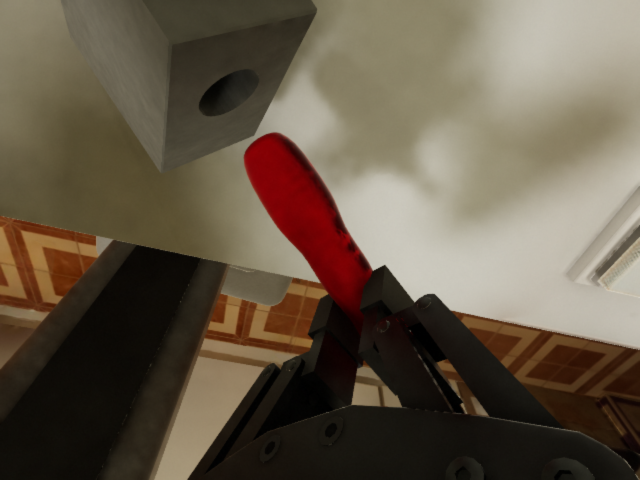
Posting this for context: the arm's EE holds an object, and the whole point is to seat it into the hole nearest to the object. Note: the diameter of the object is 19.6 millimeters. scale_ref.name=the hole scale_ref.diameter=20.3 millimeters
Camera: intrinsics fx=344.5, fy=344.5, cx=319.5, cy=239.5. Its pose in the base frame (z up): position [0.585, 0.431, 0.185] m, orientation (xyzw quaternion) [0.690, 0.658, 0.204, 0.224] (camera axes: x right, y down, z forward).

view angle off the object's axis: 74°
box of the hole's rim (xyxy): [198, 69, 259, 116]

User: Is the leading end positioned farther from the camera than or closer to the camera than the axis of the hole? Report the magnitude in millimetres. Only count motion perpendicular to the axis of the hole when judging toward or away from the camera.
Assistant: farther, 2.7 mm

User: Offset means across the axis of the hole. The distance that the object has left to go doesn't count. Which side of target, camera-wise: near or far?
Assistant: Far.
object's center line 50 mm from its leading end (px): [348, 277]

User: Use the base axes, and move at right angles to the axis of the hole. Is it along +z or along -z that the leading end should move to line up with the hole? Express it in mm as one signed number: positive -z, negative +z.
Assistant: -2.2
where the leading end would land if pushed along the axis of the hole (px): [231, 98]

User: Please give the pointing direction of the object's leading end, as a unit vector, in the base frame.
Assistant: [-0.74, -0.51, -0.43]
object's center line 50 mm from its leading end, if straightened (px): [349, 278]
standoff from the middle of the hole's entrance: 15.2 mm

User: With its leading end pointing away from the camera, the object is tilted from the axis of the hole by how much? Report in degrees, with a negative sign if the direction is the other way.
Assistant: -1
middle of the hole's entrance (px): [229, 94]

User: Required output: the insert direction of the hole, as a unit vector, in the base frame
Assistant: [-0.73, -0.52, -0.45]
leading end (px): [259, 140]
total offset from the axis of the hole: 2.7 mm
